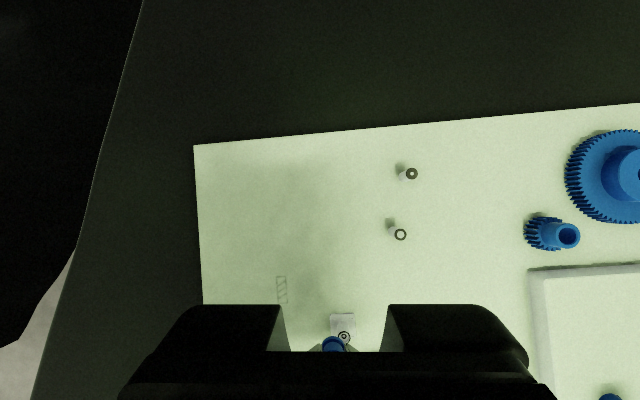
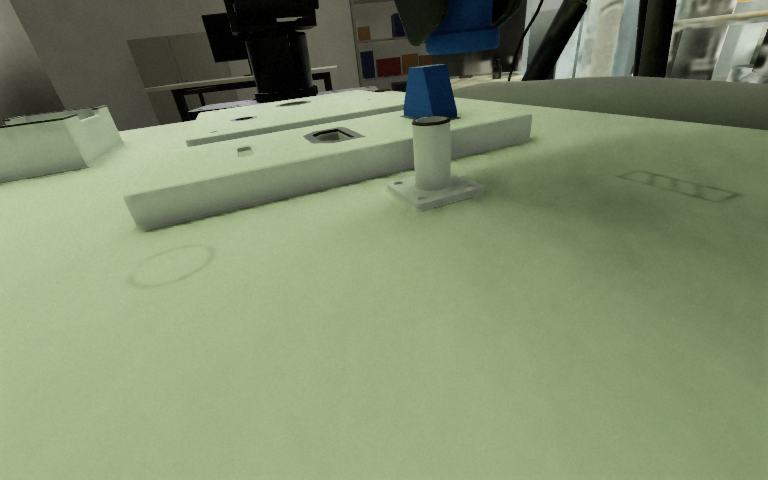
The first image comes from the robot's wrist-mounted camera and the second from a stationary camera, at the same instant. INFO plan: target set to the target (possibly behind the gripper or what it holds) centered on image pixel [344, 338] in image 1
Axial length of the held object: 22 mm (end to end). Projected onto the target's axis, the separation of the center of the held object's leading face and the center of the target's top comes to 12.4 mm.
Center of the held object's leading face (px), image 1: (333, 348)
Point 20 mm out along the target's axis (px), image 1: (345, 356)
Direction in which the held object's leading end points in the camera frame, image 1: [0.04, 0.06, 1.00]
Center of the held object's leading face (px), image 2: (461, 51)
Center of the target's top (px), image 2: (430, 119)
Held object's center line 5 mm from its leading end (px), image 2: (462, 22)
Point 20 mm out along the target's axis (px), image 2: (427, 9)
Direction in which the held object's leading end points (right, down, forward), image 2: [0.10, 0.86, 0.50]
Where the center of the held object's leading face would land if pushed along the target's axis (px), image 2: (460, 114)
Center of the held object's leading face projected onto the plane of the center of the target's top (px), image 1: (332, 337)
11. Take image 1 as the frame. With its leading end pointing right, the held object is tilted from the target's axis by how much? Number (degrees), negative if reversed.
0
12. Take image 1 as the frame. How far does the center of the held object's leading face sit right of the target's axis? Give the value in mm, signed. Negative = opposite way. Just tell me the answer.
-7
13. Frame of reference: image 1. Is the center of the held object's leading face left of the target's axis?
Yes
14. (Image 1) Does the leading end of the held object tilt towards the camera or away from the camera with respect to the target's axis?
Away
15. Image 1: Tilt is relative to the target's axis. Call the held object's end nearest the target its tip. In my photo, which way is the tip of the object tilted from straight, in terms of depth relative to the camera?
Away from the camera
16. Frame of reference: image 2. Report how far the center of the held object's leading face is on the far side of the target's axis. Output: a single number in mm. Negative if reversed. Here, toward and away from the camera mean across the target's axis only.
3
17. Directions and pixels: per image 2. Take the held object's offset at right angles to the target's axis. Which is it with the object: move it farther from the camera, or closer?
Move it closer to the camera, 3 mm.
